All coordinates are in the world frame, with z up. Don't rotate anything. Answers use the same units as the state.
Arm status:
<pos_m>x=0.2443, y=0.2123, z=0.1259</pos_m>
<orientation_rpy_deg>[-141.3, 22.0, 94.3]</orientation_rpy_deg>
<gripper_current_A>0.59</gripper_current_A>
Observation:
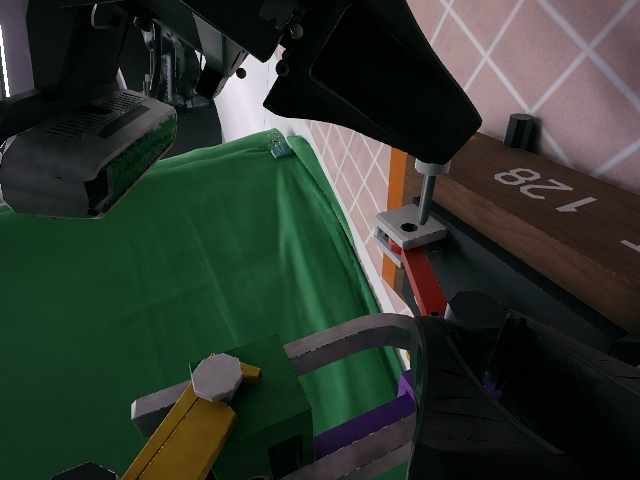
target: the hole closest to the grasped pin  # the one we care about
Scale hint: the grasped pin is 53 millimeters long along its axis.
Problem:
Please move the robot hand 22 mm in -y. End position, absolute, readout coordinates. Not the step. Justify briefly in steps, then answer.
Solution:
Now at x=0.2443, y=0.2123, z=0.1259
Move by x=0.0000, y=-0.0220, z=0.0000
x: 0.2443 + 0.0000 = 0.2443
y: 0.2123 - 0.0220 = 0.1903
z: 0.1259 + 0.0000 = 0.1259
=> x=0.2443, y=0.1903, z=0.1259
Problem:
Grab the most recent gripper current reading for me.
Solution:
0.59 A
